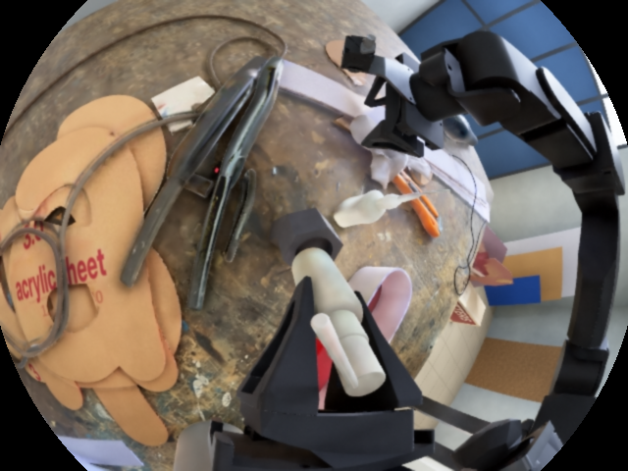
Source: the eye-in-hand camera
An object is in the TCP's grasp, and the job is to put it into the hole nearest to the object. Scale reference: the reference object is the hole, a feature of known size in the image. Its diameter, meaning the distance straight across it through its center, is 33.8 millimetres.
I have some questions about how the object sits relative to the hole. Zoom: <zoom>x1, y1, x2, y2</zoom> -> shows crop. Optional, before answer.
<zoom>170, 190, 420, 440</zoom>
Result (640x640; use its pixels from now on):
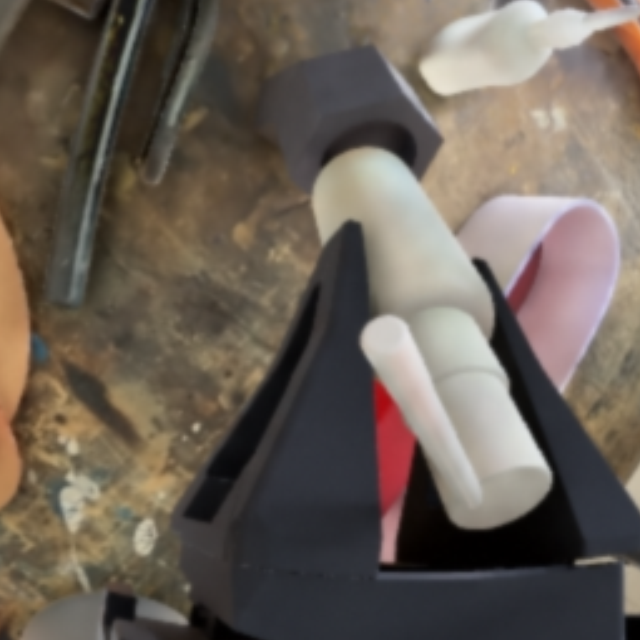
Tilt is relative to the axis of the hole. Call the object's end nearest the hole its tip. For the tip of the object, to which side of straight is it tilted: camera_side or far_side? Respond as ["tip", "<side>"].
["tip", "far_side"]
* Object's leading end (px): (363, 193)
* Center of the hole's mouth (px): (369, 161)
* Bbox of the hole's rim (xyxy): [320, 119, 416, 198]
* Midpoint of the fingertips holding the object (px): (407, 250)
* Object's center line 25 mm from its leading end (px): (379, 230)
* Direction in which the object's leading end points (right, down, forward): [-0.19, -0.29, 0.94]
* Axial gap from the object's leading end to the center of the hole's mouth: 13.3 mm
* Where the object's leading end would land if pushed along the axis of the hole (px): (352, 167)
